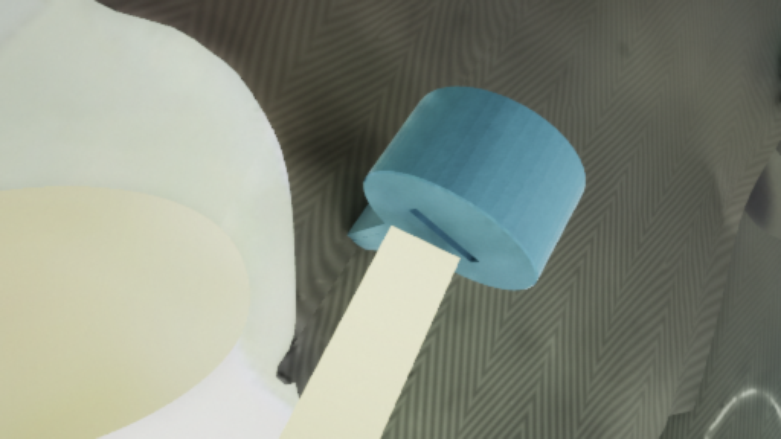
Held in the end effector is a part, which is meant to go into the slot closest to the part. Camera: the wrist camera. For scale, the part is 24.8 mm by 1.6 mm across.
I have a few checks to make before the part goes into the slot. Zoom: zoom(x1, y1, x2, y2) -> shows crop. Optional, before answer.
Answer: zoom(250, 29, 660, 439)
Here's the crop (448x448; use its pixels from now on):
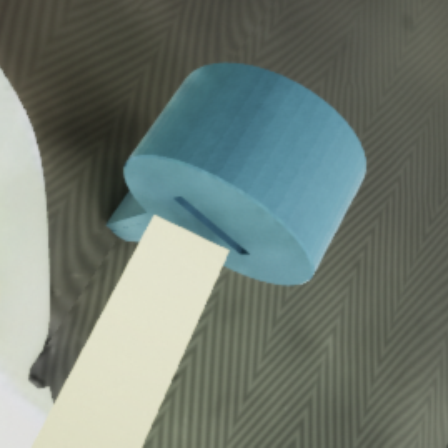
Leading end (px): (191, 232)
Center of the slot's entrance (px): (211, 226)
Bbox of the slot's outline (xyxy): [172, 196, 250, 254]
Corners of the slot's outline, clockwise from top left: (172, 197), (181, 196), (250, 254), (239, 254)
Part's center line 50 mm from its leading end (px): (113, 392)
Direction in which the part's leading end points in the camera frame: [0.44, -0.82, 0.37]
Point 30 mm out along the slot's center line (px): (159, 311)
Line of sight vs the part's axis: 69 degrees
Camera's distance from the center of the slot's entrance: 15.2 cm
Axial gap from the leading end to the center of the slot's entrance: 0.51 cm
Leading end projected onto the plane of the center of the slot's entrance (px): (199, 219)
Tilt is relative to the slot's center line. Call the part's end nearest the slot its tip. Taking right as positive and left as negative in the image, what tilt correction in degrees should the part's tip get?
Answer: 6°
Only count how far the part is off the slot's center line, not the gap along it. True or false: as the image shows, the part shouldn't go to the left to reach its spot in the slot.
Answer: True
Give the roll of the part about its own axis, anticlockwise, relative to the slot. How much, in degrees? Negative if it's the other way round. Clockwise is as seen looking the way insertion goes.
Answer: +26
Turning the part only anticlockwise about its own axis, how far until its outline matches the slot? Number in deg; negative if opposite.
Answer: -26
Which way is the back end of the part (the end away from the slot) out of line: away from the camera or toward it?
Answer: Toward it
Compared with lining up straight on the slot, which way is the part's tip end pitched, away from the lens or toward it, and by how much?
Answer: Away from the lens, 4°
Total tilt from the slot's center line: 7 degrees
